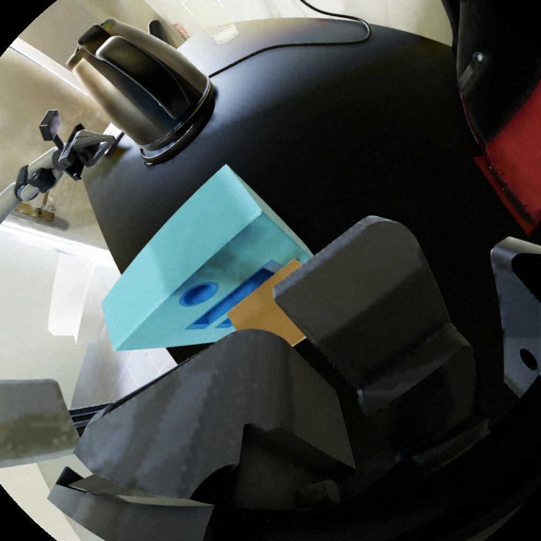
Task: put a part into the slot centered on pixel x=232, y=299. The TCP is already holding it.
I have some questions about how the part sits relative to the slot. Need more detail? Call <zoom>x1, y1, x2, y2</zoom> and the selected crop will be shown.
<zoom>120, 180, 340, 400</zoom>
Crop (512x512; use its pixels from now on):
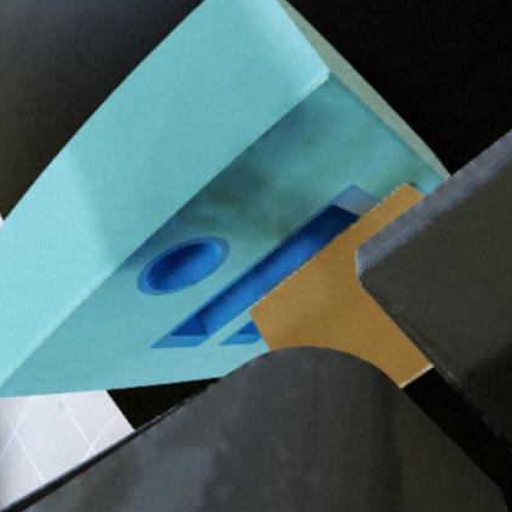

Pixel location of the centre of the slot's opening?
(262, 278)

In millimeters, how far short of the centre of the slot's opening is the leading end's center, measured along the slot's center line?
2.5 mm

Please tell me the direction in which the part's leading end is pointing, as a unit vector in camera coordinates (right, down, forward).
[-0.52, -0.77, 0.37]

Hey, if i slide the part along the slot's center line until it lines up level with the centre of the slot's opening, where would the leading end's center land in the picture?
(327, 243)

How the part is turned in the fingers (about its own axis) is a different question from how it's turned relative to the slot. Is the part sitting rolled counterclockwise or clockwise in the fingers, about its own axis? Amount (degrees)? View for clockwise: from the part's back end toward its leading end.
2° counterclockwise

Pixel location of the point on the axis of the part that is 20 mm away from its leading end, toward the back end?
(379, 324)

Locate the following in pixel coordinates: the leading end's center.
(333, 252)

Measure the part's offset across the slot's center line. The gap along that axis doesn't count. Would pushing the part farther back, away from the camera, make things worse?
Yes

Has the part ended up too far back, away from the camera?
Yes

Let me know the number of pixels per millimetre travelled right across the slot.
4.4
